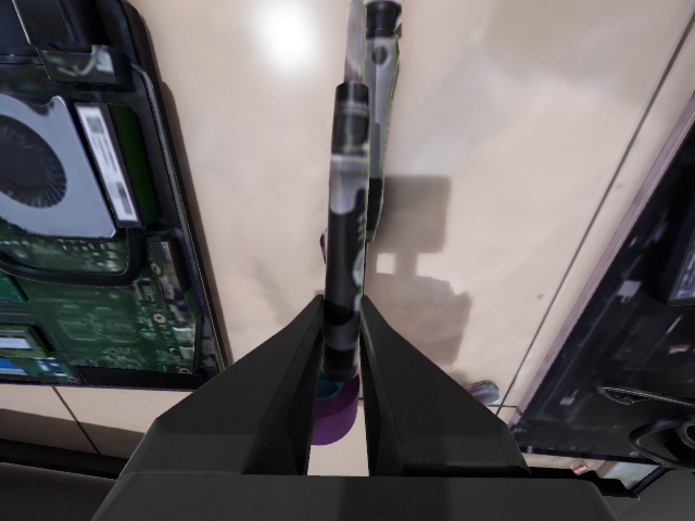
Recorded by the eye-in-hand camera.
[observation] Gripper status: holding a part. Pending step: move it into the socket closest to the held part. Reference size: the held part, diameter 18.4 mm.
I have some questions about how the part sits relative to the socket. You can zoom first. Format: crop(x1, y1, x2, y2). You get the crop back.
crop(220, 220, 420, 420)
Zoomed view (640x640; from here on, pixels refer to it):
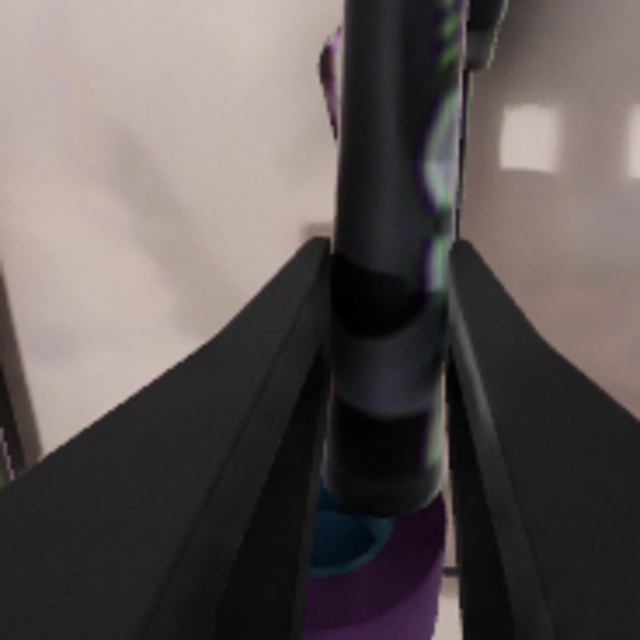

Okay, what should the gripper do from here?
Swing the part's back end 7° nearer to the camera, pivoting on its leading end. Shift the part 8.7 mm to the left and 1.0 mm further from the camera. Then guide it straight in.

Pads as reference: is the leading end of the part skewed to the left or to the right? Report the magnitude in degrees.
2° left
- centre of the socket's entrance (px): [325, 510]
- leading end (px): [383, 478]
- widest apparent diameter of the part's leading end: 120 px
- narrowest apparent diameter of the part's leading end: 88 px
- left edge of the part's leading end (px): [322, 478]
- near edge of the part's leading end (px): [383, 526]
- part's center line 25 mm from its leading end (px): [389, 337]
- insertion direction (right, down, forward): [-0.05, 0.90, 0.44]
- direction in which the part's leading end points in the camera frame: [-0.05, 0.95, 0.32]
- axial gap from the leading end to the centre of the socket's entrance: 8.3 mm
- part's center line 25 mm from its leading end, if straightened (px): [390, 351]
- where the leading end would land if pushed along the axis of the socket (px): [380, 516]
